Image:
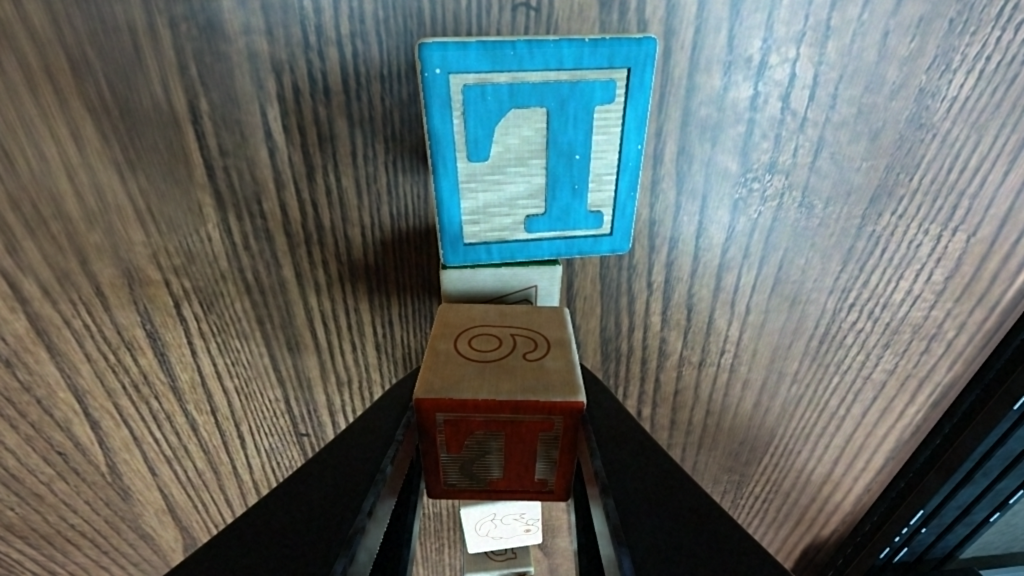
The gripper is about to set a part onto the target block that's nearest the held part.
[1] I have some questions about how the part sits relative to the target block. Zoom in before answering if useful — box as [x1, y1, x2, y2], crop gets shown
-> [320, 220, 660, 560]
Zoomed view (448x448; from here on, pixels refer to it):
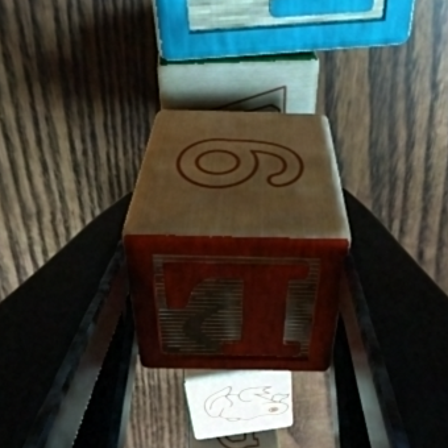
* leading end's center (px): (241, 174)
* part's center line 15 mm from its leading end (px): (238, 234)
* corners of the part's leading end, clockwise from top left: (156, 106), (327, 110), (313, 233), (166, 230)
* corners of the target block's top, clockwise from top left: (156, 64), (321, 58), (310, 184), (167, 193)
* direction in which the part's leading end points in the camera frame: [0.01, -0.51, 0.86]
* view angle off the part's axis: 40.0 degrees
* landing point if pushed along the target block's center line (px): (238, 152)

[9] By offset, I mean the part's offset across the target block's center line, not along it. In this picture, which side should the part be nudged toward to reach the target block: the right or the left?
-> It should be nudged toward the right.

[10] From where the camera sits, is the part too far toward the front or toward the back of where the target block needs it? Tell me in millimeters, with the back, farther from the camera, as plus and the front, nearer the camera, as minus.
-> +5.4 mm

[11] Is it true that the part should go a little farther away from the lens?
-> No

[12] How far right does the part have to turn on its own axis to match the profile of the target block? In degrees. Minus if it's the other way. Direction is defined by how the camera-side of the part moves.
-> -0.5

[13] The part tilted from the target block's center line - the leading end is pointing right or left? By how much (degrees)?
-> 6.7 degrees right
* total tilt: 6.7 degrees
